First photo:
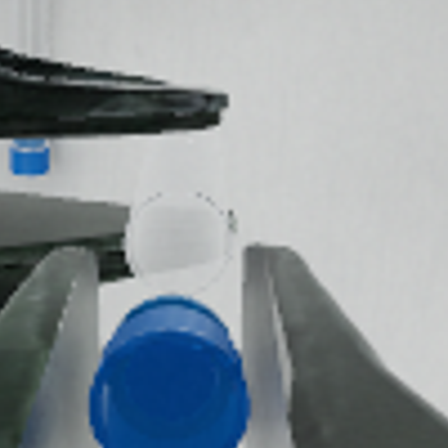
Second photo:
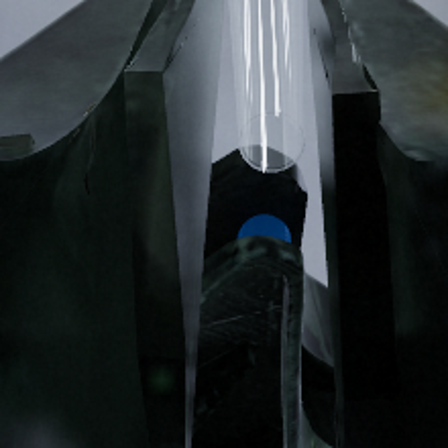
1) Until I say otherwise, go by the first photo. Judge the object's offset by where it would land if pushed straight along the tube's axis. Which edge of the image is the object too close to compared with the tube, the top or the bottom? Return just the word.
bottom
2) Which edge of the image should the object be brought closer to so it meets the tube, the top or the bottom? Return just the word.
top
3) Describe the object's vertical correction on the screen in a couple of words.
Move it up
